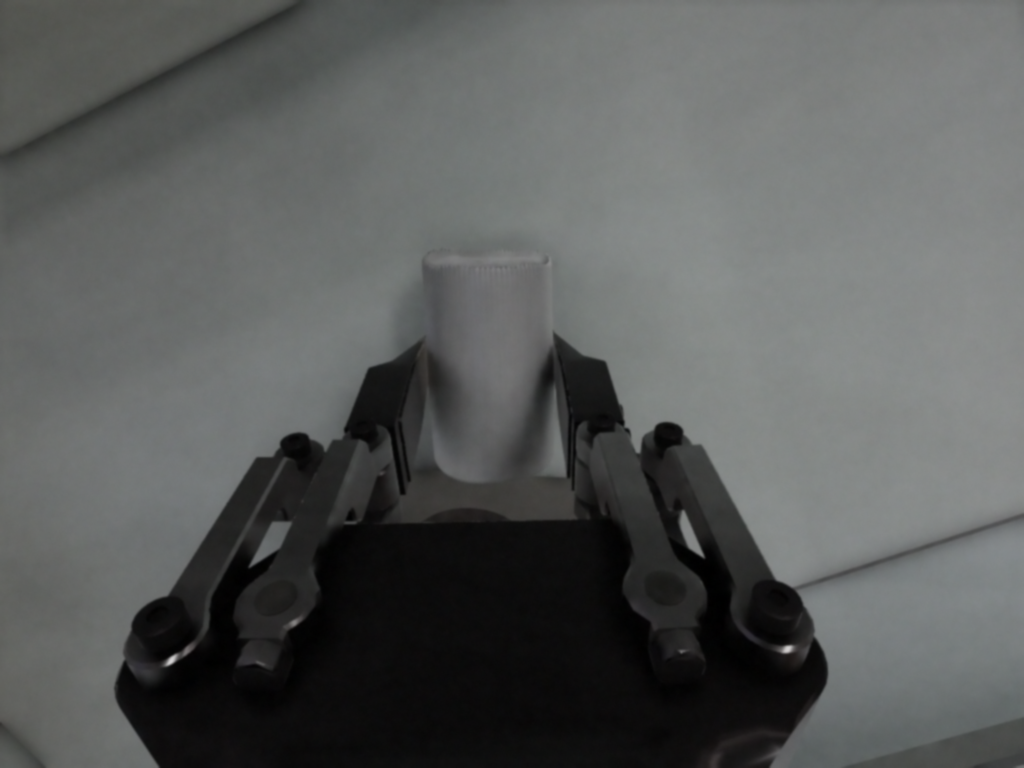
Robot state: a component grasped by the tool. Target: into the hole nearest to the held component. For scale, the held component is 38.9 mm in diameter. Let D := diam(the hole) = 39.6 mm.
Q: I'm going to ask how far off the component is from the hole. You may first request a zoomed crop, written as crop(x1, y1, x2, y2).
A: crop(280, 180, 780, 680)
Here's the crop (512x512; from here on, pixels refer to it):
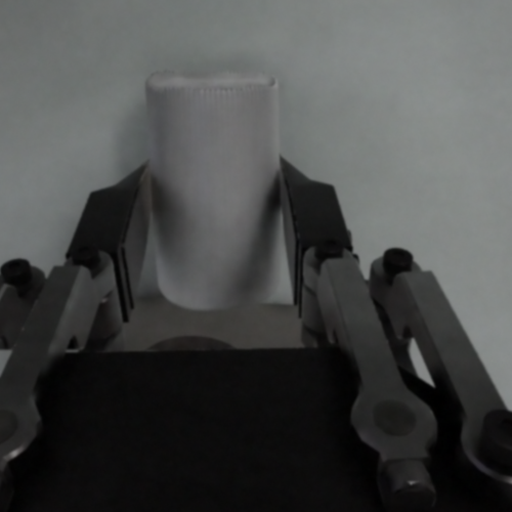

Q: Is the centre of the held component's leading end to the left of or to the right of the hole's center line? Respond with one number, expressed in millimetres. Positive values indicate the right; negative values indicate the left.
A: 6

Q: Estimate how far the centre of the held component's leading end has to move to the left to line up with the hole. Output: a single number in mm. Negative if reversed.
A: 6

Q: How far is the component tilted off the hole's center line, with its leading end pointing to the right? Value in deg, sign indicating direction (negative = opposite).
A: 6.0

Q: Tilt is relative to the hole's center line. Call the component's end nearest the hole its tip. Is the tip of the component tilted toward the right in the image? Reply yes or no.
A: yes

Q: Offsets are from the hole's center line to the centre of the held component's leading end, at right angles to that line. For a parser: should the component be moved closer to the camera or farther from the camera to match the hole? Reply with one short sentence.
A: It should be moved closer to the camera.

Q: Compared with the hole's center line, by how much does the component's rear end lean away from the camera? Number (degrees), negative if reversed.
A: 1.3

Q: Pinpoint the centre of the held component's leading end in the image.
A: x=219, y=284

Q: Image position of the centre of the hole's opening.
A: x=193, y=370

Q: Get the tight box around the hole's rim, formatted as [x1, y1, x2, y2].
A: [133, 335, 253, 411]

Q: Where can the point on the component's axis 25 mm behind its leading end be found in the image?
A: x=216, y=208

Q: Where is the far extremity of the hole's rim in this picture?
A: x=197, y=335

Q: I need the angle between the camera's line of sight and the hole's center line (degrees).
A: 53.4

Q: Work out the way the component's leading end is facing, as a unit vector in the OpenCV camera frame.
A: [0.03, 0.94, 0.34]

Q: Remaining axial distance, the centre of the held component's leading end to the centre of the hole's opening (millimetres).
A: 31 mm

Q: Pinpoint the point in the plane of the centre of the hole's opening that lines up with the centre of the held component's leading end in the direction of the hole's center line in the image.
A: x=213, y=366
